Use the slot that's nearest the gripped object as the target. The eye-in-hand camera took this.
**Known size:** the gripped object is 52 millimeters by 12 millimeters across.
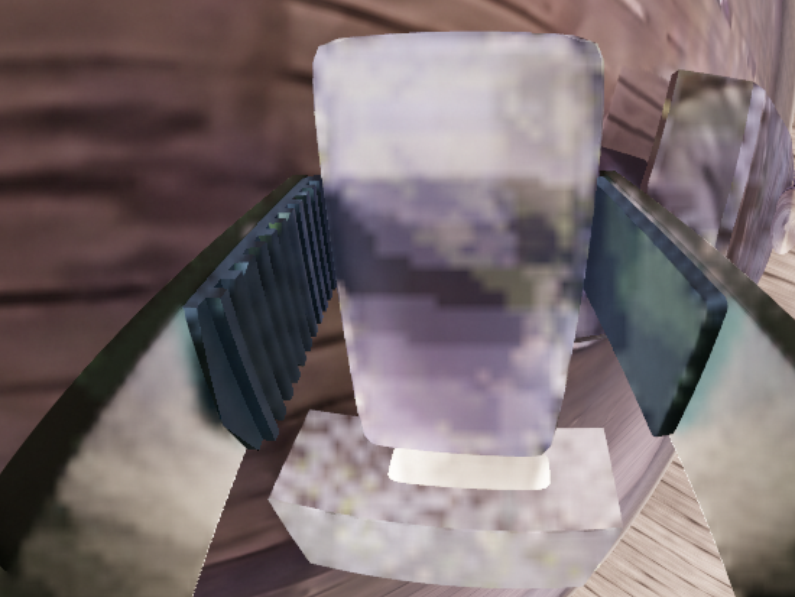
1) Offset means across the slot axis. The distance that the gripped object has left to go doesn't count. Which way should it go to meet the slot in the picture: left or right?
Right

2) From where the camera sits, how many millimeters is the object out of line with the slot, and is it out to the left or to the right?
4.1 mm, to the left

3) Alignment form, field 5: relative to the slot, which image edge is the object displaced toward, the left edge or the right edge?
Left edge

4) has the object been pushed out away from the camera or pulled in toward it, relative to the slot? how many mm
pulled in toward the camera, 13.4 mm
